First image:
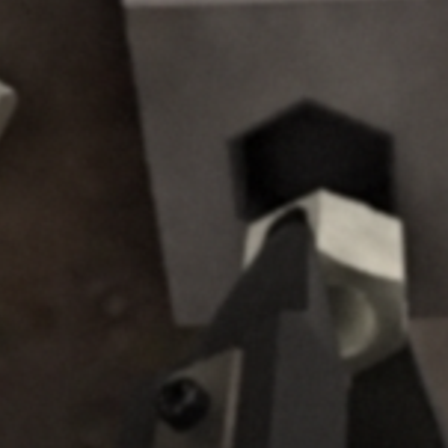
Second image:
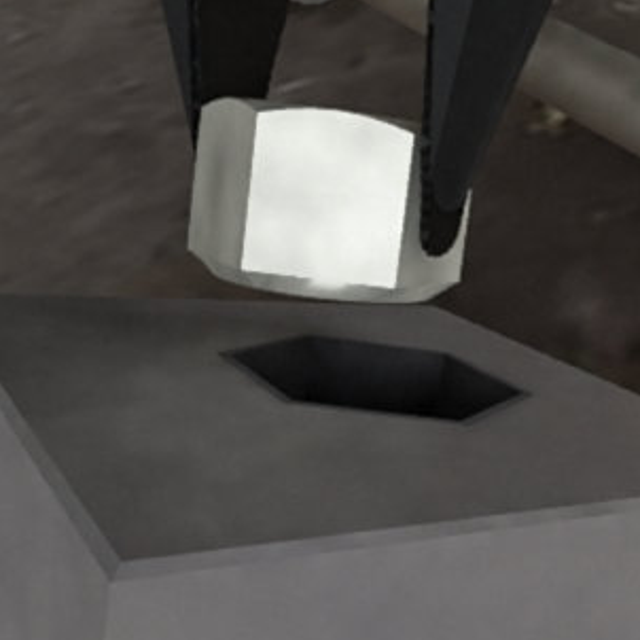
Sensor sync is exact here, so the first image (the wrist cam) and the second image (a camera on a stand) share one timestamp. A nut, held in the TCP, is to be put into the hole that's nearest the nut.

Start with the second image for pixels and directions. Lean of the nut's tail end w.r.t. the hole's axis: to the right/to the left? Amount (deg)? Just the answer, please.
left, 1 degree
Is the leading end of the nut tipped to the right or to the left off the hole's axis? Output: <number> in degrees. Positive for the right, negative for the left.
1
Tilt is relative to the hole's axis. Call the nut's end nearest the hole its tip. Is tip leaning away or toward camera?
toward
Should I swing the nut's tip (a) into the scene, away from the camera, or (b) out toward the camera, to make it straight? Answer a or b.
a
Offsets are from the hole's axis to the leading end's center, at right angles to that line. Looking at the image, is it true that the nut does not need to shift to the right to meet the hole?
No
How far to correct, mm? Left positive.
-5.5 mm
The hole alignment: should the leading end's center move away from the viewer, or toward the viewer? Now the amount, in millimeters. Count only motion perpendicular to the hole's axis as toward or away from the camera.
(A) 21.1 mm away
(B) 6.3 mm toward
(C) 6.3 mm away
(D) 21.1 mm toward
B
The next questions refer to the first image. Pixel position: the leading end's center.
(328, 250)
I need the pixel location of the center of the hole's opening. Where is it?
(313, 177)
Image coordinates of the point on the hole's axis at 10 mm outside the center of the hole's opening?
(309, 220)
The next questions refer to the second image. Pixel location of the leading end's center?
(323, 283)
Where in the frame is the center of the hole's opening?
(378, 374)
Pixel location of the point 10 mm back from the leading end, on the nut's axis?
(337, 163)
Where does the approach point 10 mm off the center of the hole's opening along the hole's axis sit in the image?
(396, 250)
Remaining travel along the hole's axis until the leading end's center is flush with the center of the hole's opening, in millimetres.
5.5 mm
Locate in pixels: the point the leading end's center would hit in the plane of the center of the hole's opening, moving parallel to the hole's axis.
(314, 346)
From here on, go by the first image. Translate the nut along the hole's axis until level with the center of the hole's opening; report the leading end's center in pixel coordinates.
(329, 226)
